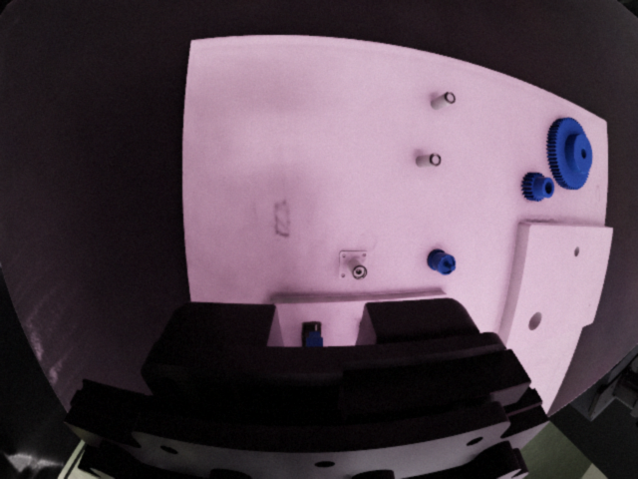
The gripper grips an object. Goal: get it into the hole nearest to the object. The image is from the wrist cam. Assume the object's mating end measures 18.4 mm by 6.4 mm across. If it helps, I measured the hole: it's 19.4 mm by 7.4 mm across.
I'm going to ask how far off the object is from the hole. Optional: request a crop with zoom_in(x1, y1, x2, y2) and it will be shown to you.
zoom_in(290, 270, 390, 370)
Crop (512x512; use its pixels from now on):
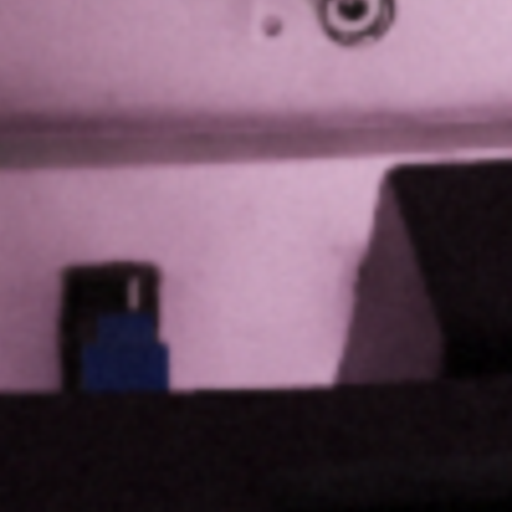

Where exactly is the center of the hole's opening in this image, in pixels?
(108,349)

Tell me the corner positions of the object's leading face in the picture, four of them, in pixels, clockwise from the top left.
(97,310), (152,308), (156,437), (103,439)

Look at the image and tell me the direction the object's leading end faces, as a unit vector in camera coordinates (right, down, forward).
[-0.03, -0.19, 0.98]

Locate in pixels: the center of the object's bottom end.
(127,375)

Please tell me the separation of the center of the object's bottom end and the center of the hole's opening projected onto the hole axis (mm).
2.4

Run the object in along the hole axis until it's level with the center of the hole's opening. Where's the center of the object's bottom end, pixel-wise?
(125,365)

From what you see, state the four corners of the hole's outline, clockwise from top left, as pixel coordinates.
(77,280), (140,277), (138,414), (78,417)

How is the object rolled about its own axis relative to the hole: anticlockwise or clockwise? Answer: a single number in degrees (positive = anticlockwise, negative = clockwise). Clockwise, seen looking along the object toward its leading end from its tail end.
3

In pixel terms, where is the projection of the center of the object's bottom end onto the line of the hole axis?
(110,359)
